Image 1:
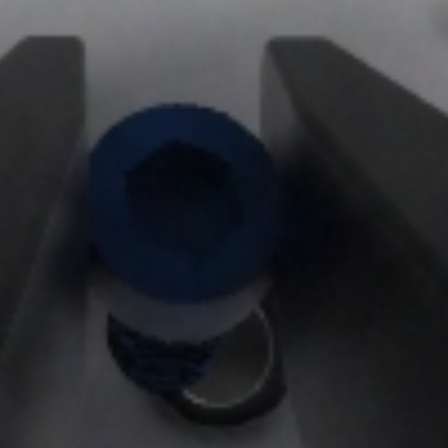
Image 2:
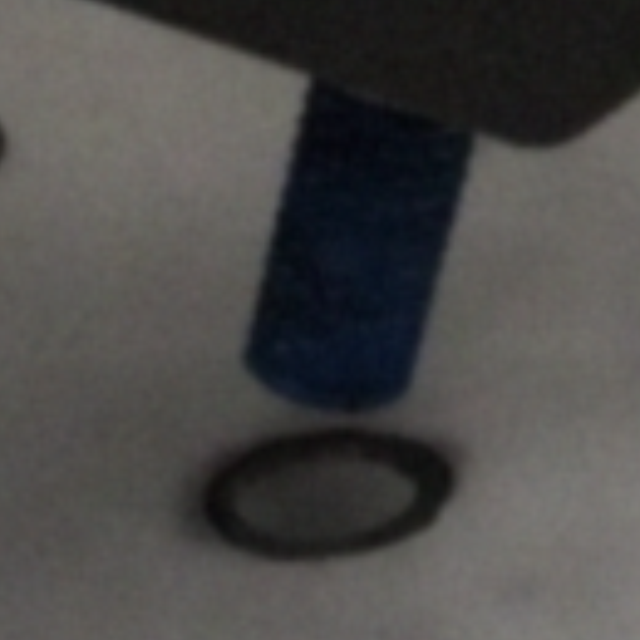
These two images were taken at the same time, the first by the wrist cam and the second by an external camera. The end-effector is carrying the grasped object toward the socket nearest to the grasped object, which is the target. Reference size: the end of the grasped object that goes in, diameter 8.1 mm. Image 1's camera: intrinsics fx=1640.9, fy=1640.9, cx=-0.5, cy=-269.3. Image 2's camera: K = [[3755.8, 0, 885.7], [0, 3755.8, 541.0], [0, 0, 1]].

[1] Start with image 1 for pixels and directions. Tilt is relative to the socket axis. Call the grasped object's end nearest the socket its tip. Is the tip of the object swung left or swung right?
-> It's swung left.

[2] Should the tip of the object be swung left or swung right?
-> It should be swung right.

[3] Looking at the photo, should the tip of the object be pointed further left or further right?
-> It should be pointed further right.

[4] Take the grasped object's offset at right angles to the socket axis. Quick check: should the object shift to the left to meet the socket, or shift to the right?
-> It should shift to the right.

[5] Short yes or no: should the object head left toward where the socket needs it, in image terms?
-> No

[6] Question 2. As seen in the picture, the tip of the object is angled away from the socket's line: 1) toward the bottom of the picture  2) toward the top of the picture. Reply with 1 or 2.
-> 1

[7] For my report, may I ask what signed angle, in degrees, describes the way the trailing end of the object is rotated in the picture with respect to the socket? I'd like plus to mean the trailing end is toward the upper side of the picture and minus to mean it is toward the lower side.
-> +17°

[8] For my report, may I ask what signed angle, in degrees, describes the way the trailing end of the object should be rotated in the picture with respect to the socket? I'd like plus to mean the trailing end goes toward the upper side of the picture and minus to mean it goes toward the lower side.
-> -17°
